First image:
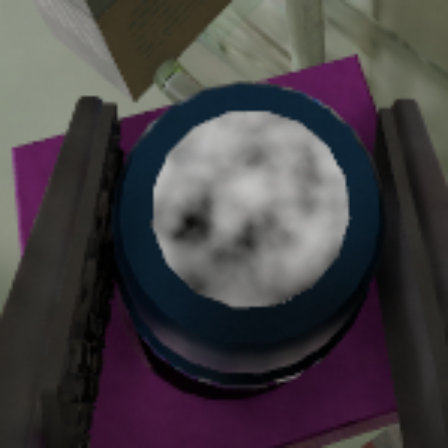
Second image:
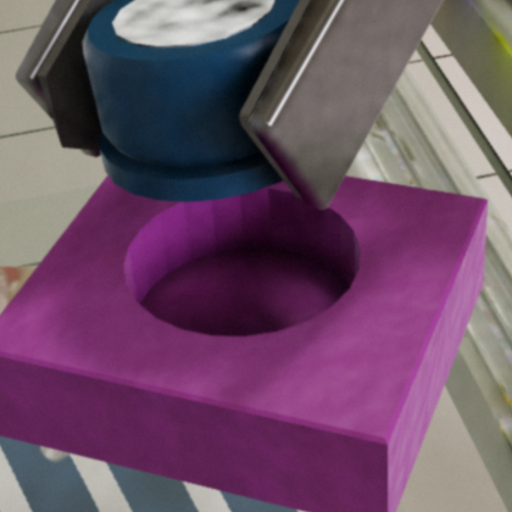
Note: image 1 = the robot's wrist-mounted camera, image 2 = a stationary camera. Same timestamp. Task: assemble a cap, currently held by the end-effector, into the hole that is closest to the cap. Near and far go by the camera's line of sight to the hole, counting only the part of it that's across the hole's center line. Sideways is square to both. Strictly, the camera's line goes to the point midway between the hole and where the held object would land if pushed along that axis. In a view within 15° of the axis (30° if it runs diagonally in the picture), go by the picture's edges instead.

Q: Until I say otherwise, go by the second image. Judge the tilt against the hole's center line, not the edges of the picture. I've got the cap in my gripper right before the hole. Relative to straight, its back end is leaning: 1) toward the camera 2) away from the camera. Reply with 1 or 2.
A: 2
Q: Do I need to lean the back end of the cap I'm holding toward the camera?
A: Yes.
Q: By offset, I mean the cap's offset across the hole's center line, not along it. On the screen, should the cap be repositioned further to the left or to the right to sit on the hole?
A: It should be repositioned further to the right.
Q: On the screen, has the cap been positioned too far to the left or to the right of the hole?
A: It has been positioned too far to the left.
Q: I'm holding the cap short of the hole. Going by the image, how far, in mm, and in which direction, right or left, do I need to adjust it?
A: 2 mm, right
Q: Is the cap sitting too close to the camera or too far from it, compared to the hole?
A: Too far
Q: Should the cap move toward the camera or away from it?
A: toward
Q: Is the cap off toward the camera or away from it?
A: away
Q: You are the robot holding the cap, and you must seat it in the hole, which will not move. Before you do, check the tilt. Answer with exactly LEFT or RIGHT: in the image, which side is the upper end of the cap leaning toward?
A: LEFT
